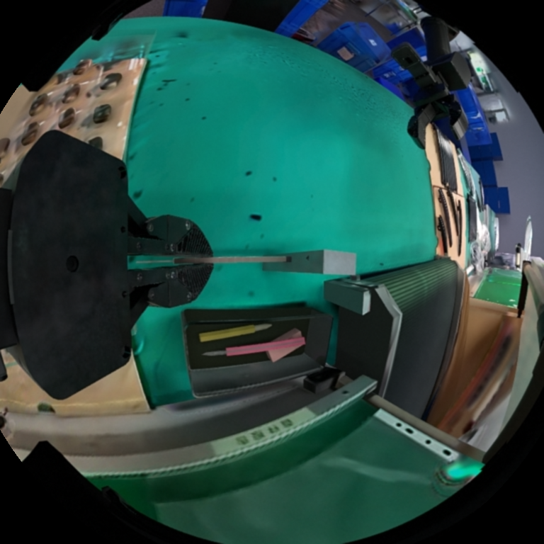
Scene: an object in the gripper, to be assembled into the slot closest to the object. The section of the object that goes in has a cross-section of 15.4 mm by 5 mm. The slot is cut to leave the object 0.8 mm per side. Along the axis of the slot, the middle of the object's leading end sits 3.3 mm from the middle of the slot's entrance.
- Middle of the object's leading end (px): (283, 258)
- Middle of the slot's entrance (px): (287, 259)
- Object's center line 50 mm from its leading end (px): (237, 259)
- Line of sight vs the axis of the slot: 59°
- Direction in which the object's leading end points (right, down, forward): [0.90, -0.03, 0.44]
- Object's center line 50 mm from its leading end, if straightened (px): (237, 256)
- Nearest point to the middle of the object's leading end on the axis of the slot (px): (284, 258)
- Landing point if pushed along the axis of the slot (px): (285, 259)

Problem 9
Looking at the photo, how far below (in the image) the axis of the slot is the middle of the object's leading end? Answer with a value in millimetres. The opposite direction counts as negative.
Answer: 0.2

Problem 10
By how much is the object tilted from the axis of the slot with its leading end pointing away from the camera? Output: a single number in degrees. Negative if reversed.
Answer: -1

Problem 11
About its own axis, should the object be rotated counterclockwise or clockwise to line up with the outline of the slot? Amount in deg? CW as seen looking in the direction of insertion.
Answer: Hard to tell from this view: probably between 20° clockwise and 11° counterclockwise. A closer look or another angle would help.

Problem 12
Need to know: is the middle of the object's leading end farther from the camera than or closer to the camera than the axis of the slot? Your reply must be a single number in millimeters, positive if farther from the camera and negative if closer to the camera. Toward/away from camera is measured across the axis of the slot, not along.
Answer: 2.7

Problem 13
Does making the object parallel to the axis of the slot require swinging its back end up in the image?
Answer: Yes

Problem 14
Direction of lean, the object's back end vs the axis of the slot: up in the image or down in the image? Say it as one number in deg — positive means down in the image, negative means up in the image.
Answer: 4

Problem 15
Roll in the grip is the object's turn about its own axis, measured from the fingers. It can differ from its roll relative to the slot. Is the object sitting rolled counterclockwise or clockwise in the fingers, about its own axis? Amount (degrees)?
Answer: Can't tell exactly from this view: somewhere between 10° clockwise and 21° counterclockwise. I'd look again from closer, or from another side.
